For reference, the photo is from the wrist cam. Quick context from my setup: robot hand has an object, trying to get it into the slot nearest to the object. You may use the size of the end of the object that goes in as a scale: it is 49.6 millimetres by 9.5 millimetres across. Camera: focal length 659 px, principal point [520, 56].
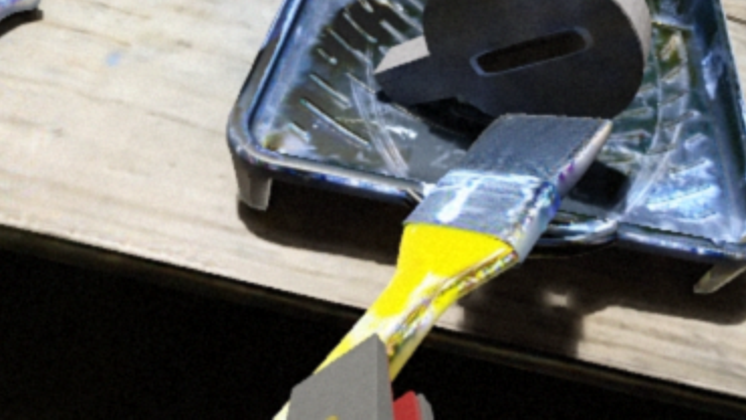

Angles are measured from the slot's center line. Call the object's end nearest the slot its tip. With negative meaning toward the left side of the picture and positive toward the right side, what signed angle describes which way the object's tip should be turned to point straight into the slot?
-13°
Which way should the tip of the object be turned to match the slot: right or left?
Left
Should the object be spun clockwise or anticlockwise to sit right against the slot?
anticlockwise
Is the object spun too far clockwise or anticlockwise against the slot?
clockwise
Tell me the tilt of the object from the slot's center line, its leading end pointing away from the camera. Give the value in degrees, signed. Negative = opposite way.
+3
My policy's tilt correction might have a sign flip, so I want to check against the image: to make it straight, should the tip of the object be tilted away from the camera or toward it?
The tip should be tilted toward the camera.
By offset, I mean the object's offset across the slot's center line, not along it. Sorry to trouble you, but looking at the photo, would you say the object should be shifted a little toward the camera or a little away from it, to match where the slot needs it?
toward
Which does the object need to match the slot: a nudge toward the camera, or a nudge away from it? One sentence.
It needs a nudge toward the camera.
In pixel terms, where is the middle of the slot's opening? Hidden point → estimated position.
[528, 52]
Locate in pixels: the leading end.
[555, 120]
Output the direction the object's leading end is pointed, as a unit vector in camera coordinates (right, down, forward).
[0.49, -0.50, 0.72]
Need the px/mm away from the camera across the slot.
1.8
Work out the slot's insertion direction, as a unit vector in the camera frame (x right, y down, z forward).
[0.29, -0.64, 0.72]
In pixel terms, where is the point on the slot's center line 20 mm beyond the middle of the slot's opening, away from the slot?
[514, 85]
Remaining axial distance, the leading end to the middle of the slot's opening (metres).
0.0271 m
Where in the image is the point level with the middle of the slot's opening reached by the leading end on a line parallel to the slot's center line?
[572, 73]
